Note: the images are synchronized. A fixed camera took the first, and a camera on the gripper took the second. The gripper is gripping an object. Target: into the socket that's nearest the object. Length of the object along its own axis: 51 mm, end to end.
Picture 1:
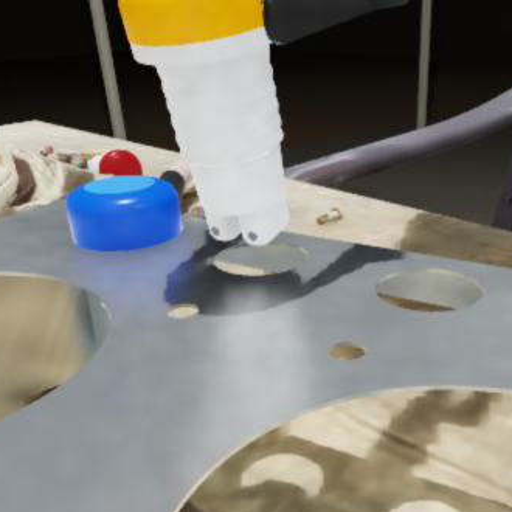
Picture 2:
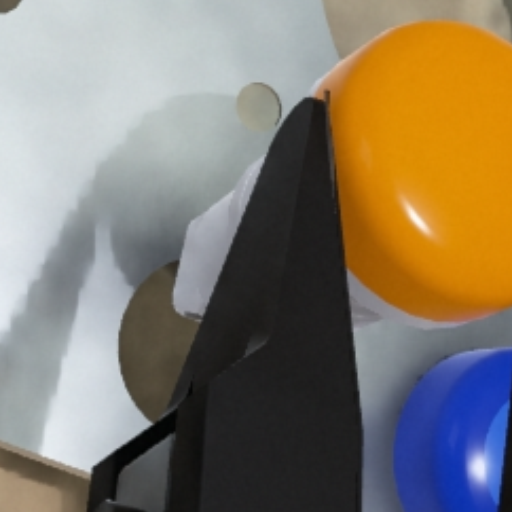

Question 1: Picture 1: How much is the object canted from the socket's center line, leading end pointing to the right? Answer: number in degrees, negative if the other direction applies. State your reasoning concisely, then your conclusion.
Leading end at (251, 234)
30 mm back along its center line: (219, 88)
If it were straight, that would be at (238, 81)
The difference has a component of 19.1 px to the left
At about 5.36 px/mm, that's 19.1 / 5.36 = 3.6 mm
Its back end leans asin(3.6 / 30) = 7° that way, so its leading end points to the right
Final answer: 7
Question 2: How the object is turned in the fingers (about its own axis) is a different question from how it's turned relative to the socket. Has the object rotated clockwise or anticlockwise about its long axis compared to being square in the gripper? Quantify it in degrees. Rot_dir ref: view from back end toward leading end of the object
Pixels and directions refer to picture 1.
2° clockwise
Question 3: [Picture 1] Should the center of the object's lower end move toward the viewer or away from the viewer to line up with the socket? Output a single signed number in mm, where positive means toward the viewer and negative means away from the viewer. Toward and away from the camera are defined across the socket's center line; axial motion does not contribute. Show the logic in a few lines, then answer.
Picture 1: leading end at (251, 234), socket at (261, 257)
Picture 2: leading end at (227, 287), socket at (204, 348)
Let g be the gap along the axis, d the offset away from picture 1's camera, and s the offset to the right in picture 1
s ≈ -1.6 mm
In picture 1 it looks 5.0 mm out along the axis: 0.94 g + 0.35 d = 5.0
In picture 2 it looks -6.4 mm across the axis (down is positive): 0.99 d + 0.17 s = -6.4
Solving: g = 7.6 mm, d = -6.2 mm
Final answer: -6.2
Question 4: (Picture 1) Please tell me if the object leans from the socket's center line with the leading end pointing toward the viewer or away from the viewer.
Away
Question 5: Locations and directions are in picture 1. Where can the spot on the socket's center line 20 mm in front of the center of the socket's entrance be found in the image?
(253, 168)
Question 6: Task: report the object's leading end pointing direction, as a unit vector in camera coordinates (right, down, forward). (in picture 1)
[0.13, 0.77, 0.63]
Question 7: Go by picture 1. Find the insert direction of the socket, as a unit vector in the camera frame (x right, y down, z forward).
[0.03, 0.86, 0.51]
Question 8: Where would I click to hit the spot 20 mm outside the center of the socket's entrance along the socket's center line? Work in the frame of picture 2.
(277, 338)
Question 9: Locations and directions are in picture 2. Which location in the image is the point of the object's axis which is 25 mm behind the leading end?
(340, 225)
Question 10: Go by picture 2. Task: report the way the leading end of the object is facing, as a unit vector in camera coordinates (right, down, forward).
[-0.47, 0.38, 0.80]
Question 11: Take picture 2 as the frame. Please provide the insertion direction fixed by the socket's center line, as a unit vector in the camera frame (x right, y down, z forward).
[-0.41, 0.23, 0.88]
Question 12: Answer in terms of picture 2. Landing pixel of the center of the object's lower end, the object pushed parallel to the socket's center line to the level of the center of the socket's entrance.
(201, 292)
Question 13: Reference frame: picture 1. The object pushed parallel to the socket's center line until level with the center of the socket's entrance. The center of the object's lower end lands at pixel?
(254, 267)
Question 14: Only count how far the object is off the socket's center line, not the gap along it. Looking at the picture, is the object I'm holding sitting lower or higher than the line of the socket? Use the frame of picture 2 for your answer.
higher
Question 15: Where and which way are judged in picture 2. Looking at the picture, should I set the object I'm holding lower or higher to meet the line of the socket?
lower
